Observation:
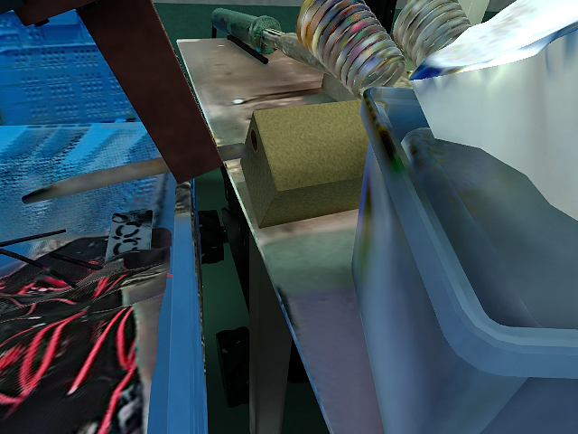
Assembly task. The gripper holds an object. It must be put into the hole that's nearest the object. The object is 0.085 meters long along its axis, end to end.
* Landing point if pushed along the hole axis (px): (254, 148)
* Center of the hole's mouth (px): (254, 140)
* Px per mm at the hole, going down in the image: 2.5
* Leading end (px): (246, 149)
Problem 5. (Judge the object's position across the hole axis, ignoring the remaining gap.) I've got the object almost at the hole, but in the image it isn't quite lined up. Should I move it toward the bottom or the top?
top
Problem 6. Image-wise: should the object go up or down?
Up
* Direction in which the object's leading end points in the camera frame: [0.94, -0.24, 0.25]
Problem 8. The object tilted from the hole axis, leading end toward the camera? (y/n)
Yes
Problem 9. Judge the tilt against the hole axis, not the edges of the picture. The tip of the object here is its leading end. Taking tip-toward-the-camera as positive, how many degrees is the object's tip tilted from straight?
3 degrees
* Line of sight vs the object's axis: 79°
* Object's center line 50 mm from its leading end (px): (122, 175)
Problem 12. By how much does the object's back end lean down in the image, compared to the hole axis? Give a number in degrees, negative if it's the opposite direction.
4
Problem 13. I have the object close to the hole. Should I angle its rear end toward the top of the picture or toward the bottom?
Top
